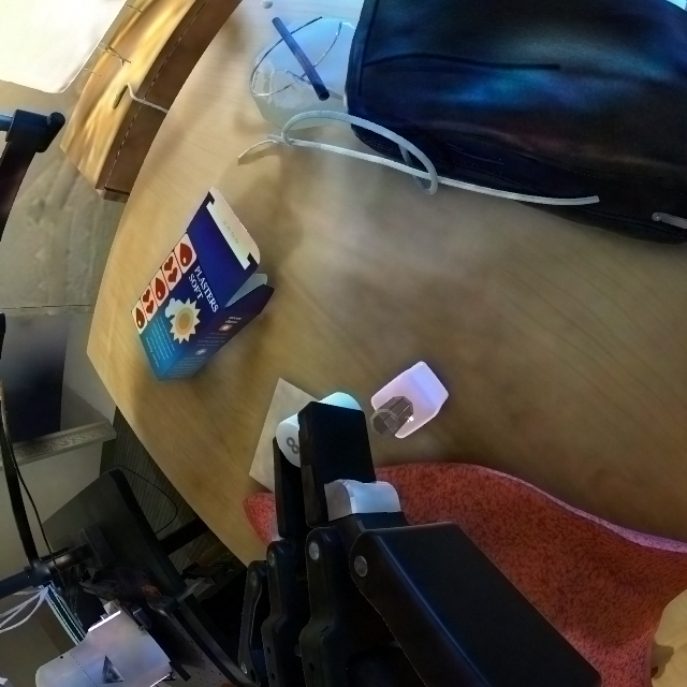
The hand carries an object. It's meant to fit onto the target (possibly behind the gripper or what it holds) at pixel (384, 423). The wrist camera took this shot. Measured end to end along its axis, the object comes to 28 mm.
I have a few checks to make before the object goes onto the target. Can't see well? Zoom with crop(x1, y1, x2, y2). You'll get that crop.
crop(250, 330, 410, 490)
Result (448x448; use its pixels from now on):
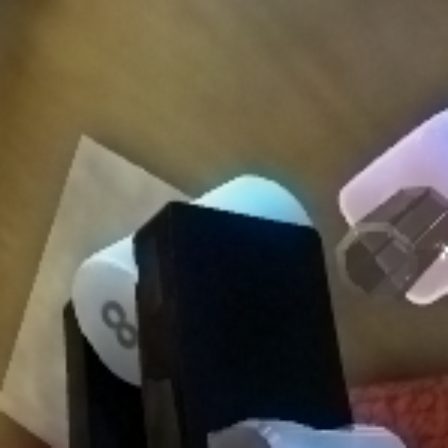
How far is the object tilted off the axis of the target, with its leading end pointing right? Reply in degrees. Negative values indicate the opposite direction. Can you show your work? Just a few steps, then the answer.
Leading end at [265, 237]
20 mm back along its center line: [164, 299]
If it were straight, that would be at [192, 283]
The difference has a component of 32.4 px left
At about 7.44 px/mm, that's 32.4 / 7.44 = 4.4 mm
Its rear end leans asin(4.4 / 20) = 13° that way, so its leading end points right
So: 13
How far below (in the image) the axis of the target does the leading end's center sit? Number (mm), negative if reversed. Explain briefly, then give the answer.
Leading end at [265, 237], target at [376, 263]
Gap along the axis ≈ 18.5 mm
Pushed straight on, it lands at [317, 203]
Its miss has a component of 52.3 px up in the image
Scale that way ≈ 6.3 px/mm
Offset = 52.3 / 6.3 = 8.3 mm
So: -8.3
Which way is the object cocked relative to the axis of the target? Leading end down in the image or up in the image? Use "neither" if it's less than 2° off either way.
Up
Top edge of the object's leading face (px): [258, 176]
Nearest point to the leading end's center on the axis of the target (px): [331, 305]
